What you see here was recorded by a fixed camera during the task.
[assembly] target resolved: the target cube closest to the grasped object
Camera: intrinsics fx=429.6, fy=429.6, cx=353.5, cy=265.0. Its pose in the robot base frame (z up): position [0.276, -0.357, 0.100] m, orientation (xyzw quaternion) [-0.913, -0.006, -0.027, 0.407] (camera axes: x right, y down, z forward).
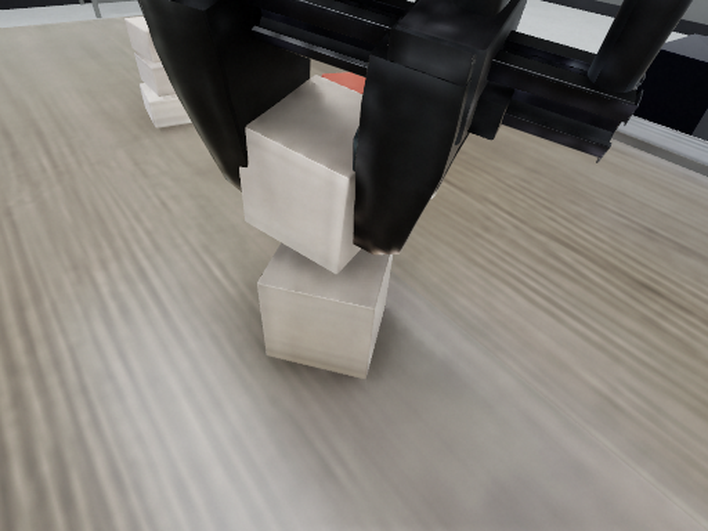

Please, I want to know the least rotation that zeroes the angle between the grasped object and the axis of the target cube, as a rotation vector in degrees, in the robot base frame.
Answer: [-7, -3, 0]

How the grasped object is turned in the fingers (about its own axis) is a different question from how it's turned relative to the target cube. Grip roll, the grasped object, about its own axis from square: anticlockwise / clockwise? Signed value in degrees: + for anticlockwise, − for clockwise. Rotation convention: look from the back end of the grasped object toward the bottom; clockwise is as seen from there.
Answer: -7

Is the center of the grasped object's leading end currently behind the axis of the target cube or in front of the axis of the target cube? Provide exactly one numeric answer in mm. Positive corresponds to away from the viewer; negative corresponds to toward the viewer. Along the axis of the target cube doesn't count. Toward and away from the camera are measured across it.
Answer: 10.3

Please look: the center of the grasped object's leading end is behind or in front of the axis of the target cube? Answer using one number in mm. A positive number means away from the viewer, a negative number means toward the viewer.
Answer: 10.3

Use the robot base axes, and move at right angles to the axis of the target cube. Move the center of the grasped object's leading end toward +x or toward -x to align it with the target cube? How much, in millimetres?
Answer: 2.6 mm +x

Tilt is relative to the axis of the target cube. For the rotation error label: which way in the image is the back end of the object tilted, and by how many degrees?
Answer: Right, 3°

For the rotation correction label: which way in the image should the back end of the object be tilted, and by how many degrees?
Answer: Left, 3°

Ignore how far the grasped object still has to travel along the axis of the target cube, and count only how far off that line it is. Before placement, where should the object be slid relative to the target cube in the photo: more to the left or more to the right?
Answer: It should be slid more to the right.

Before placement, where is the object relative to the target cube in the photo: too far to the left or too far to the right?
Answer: It's too far to the left.

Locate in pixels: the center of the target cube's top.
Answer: (331, 256)

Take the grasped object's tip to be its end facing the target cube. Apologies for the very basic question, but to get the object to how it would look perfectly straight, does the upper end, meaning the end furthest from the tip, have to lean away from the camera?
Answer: Yes

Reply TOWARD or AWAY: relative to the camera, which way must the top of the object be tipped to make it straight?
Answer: AWAY

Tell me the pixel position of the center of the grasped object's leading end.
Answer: (323, 216)

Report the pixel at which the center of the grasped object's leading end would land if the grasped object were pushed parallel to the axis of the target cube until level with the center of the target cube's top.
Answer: (322, 231)

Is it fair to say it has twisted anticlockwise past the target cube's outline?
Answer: No

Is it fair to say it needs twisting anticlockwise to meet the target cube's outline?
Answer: Yes

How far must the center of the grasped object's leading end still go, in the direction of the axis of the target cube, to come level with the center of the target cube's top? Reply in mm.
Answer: 4.9 mm

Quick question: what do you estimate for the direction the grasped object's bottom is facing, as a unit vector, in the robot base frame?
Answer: [-0.05, 0.13, -0.99]

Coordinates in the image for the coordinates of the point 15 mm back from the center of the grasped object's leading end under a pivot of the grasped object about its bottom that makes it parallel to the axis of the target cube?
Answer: (323, 165)

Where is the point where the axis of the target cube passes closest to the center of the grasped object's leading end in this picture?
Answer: (331, 241)

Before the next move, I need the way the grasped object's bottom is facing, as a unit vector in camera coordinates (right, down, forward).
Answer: [-0.11, 0.65, 0.75]

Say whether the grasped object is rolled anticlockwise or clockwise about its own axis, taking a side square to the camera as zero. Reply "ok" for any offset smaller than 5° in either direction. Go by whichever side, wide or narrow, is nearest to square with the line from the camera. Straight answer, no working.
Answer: Clockwise
